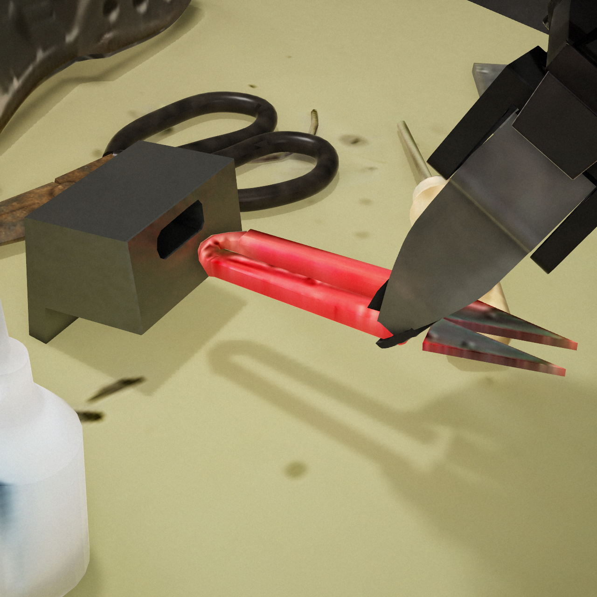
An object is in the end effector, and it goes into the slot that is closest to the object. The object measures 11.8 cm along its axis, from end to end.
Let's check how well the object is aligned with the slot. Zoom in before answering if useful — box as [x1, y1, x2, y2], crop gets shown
[80, 100, 400, 420]
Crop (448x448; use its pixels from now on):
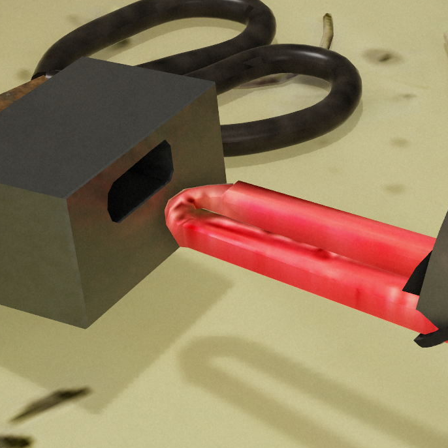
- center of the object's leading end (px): [172, 203]
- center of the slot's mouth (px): [140, 182]
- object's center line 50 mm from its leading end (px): [368, 268]
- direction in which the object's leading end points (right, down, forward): [-0.84, -0.29, 0.46]
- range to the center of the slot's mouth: 34.7 cm
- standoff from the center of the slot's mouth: 3.2 mm
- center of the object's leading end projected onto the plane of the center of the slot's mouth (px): [160, 201]
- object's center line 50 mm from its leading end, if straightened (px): [373, 251]
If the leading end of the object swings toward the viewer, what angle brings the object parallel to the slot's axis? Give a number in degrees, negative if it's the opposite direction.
0
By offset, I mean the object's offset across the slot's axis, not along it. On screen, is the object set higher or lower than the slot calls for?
lower
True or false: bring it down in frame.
False
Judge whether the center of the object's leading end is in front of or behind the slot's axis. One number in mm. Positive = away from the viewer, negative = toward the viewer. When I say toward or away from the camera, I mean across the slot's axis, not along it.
9.5
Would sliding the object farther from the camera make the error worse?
Yes
